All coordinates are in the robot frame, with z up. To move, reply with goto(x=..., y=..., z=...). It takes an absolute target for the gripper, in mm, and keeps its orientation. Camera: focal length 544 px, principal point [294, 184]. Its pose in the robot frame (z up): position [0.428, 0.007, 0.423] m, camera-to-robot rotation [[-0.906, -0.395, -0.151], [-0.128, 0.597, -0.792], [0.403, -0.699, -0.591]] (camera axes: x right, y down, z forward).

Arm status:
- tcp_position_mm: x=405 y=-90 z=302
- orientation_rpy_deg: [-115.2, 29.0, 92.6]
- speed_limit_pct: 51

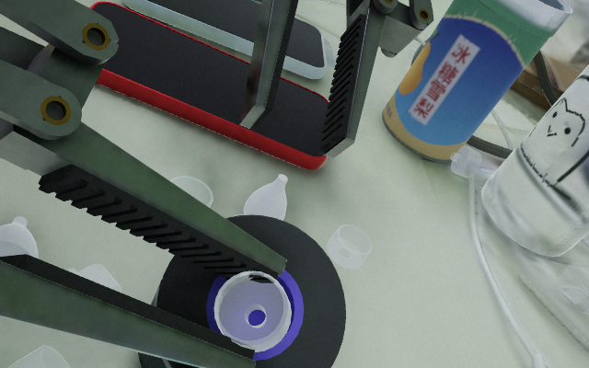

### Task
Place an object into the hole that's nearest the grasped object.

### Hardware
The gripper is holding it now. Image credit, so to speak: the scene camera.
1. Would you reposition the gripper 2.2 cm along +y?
goto(x=405, y=-68, z=302)
